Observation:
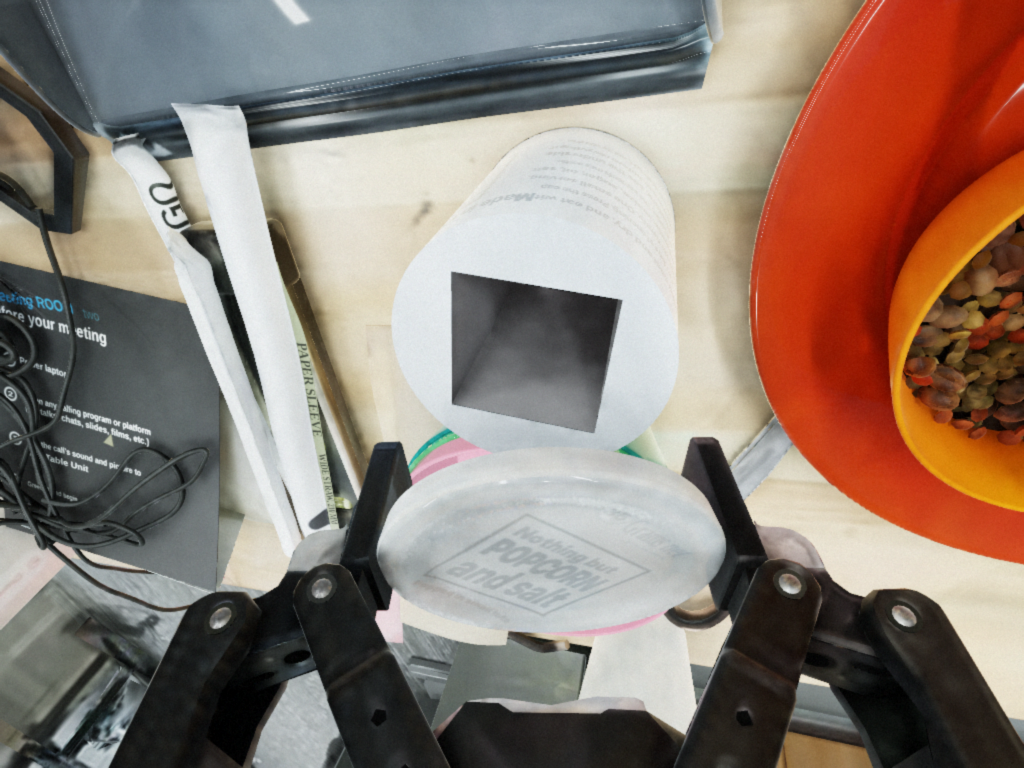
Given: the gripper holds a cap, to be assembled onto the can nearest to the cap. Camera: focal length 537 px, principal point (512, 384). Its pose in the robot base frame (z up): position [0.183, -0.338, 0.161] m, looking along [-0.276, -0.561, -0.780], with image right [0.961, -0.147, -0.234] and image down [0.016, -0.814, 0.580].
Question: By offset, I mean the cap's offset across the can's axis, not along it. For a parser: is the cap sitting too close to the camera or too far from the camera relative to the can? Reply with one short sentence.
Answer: It is too far from the camera.
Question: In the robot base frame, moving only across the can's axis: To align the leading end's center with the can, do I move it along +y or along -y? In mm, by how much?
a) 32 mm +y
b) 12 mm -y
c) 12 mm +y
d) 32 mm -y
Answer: a
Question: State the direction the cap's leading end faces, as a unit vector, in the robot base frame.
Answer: [-0.20, 0.21, -0.96]
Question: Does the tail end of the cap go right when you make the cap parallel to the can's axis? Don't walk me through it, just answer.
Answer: no
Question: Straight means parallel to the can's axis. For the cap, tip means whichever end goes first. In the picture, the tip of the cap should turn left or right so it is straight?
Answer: right
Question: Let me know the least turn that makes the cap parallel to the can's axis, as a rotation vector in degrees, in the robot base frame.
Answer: [-12, -12, 0]
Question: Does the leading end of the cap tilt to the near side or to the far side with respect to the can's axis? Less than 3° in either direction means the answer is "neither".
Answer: near side
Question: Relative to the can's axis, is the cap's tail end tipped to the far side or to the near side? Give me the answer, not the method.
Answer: far side
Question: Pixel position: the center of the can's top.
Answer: (527, 358)
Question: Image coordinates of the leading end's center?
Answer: (547, 543)
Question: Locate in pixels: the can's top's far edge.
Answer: (503, 457)
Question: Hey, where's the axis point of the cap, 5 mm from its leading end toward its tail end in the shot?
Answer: (548, 563)
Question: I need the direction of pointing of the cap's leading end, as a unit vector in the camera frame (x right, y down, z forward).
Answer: [0.00, -0.73, 0.69]
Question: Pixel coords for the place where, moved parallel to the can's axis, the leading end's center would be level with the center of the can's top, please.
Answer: (567, 452)
